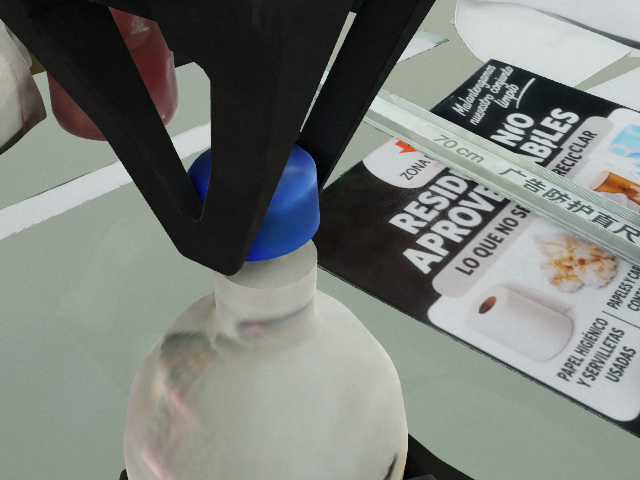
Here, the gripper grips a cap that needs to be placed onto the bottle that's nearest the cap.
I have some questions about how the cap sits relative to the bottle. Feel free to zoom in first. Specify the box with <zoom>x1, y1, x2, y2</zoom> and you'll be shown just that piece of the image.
<zoom>130, 160, 320, 350</zoom>
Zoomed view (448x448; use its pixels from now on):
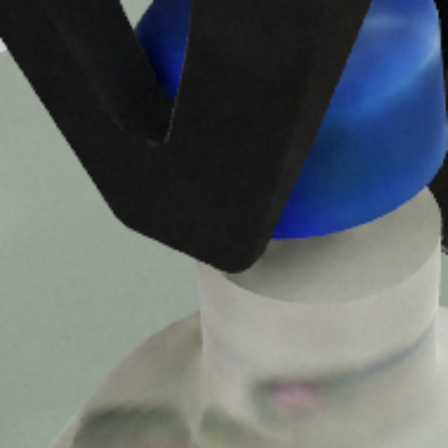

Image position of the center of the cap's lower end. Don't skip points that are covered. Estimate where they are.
(300, 148)

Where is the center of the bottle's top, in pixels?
(318, 220)

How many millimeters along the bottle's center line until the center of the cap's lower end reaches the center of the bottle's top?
7.9 mm

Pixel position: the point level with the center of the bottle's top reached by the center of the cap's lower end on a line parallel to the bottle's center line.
(302, 211)

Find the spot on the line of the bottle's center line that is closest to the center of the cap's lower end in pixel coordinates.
(317, 157)

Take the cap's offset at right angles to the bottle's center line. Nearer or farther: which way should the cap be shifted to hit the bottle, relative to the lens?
Nearer

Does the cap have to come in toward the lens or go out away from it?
in

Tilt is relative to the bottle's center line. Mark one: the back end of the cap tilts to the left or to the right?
left

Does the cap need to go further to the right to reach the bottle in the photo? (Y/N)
Y

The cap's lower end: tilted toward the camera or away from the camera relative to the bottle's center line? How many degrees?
toward, 3 degrees

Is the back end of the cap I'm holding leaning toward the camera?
No.
